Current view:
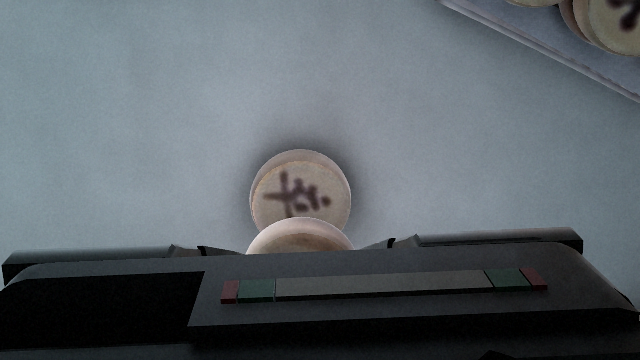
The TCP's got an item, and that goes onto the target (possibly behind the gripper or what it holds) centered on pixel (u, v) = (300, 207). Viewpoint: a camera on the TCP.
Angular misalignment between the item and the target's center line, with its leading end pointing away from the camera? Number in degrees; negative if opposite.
+1
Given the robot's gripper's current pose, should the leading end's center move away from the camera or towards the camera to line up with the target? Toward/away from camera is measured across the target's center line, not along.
Towards
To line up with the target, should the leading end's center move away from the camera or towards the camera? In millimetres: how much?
Towards, 3.9 mm
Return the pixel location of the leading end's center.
(301, 267)
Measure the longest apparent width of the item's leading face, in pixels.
114 px
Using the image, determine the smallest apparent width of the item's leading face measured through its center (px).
103 px
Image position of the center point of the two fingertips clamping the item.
(301, 284)
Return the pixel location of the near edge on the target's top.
(298, 160)
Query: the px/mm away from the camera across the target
3.6
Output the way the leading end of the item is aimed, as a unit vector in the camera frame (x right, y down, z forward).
[-0.03, -0.33, 0.94]
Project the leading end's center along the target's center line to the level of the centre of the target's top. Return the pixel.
(299, 221)
